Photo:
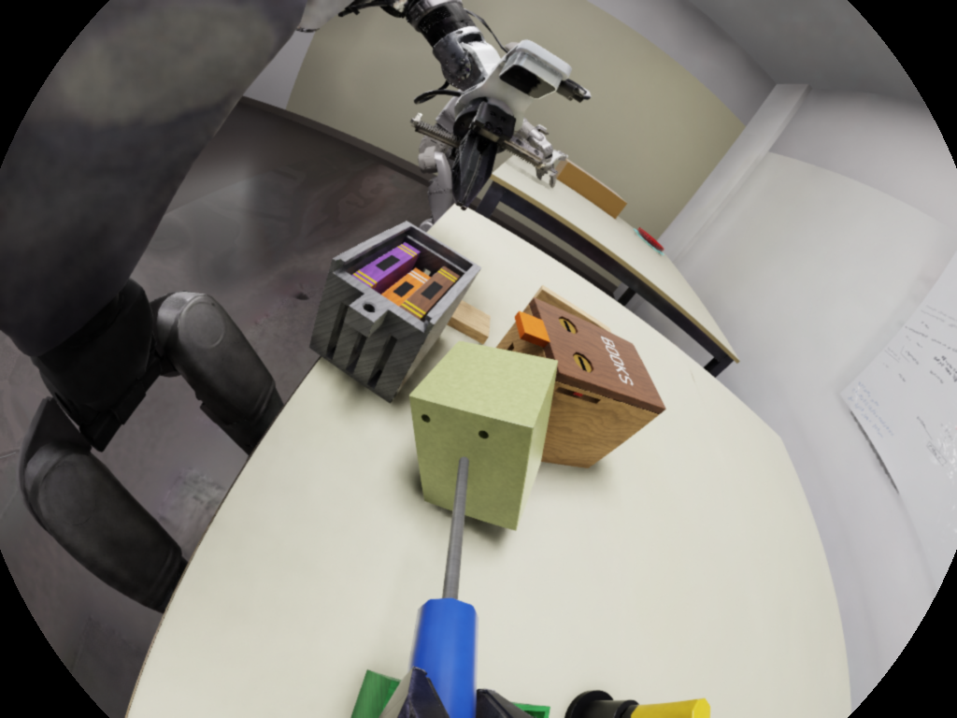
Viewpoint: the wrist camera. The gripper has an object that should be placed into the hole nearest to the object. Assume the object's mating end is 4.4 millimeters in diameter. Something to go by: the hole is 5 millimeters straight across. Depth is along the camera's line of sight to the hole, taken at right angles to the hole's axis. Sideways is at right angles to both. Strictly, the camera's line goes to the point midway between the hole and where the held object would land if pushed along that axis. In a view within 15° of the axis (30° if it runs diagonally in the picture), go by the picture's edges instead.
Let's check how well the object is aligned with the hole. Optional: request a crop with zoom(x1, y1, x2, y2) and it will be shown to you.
zoom(400, 400, 510, 510)
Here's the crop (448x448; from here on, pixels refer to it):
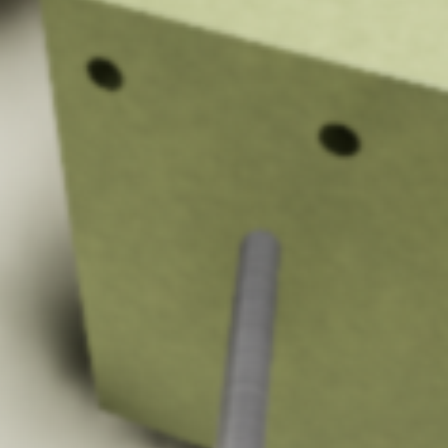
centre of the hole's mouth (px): (339, 140)
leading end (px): (261, 238)
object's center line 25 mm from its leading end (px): (246, 383)
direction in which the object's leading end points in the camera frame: [0.02, -0.30, 0.95]
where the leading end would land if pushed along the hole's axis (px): (314, 145)
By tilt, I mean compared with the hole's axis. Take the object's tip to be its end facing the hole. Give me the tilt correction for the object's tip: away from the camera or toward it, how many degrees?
Toward the camera, 20°
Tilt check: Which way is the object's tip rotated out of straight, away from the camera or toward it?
The tip is rotated 20° away from the camera.
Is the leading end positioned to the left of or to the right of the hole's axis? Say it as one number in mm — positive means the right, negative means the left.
-2.2
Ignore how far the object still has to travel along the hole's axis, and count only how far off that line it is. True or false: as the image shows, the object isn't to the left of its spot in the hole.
False
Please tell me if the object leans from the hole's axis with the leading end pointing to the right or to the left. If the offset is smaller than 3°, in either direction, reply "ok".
left
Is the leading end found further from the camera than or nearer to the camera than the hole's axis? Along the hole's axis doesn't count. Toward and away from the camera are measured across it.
further
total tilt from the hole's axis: 24°
